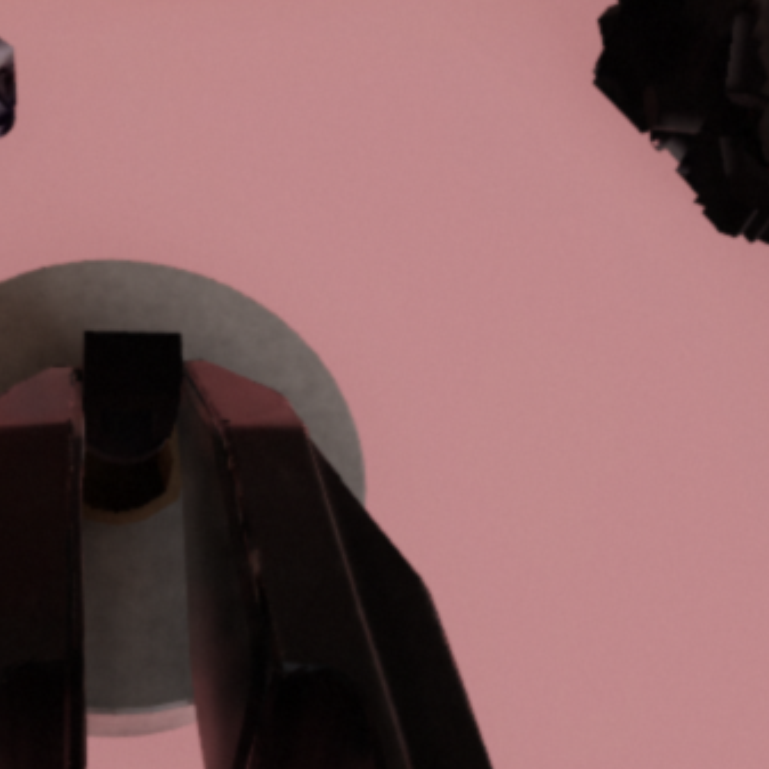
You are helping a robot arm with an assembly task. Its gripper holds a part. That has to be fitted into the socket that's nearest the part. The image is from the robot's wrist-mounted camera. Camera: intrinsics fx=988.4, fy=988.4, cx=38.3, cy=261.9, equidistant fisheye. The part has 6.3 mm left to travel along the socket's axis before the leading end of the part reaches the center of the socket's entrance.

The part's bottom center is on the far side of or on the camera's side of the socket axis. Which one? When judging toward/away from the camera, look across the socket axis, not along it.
Far side
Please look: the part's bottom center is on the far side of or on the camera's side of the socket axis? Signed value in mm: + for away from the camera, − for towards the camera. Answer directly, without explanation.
2
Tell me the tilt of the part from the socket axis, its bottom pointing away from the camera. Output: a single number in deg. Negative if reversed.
8
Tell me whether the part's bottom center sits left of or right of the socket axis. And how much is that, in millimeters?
0 mm
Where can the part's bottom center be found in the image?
(123, 418)
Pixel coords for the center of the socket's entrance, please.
(115, 459)
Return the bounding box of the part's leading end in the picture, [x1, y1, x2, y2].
[74, 373, 172, 465]
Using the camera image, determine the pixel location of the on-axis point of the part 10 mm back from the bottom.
(129, 385)
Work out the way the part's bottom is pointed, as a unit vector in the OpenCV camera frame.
[0.02, 0.49, 0.87]
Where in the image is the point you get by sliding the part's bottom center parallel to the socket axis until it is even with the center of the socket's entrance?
(120, 443)
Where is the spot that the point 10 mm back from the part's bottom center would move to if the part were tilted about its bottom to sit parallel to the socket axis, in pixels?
(128, 373)
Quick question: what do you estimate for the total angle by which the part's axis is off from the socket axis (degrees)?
9 degrees
